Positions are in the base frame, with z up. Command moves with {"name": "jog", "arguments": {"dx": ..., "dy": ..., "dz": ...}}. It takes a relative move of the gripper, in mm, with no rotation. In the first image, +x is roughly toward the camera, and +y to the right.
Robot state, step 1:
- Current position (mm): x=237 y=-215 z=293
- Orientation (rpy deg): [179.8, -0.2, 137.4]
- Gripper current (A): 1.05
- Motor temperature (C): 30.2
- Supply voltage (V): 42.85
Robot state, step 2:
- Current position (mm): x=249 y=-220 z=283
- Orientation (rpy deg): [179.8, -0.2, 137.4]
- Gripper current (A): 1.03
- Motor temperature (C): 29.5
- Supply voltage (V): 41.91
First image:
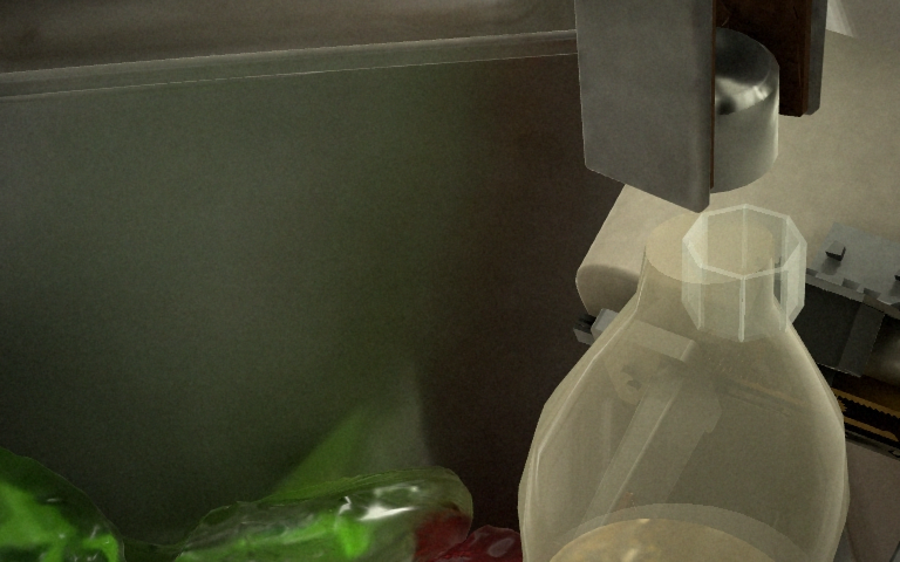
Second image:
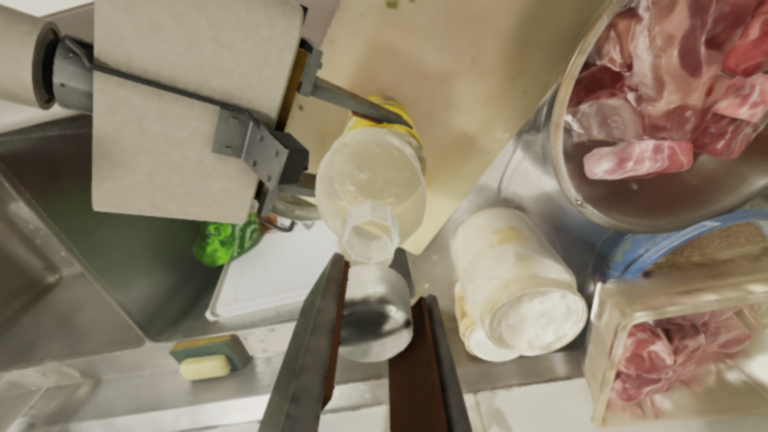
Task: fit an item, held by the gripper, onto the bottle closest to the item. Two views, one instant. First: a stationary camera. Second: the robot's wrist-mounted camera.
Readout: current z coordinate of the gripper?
283
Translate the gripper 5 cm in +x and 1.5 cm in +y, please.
{"name": "jog", "arguments": {"dx": 50, "dy": 15, "dz": 0}}
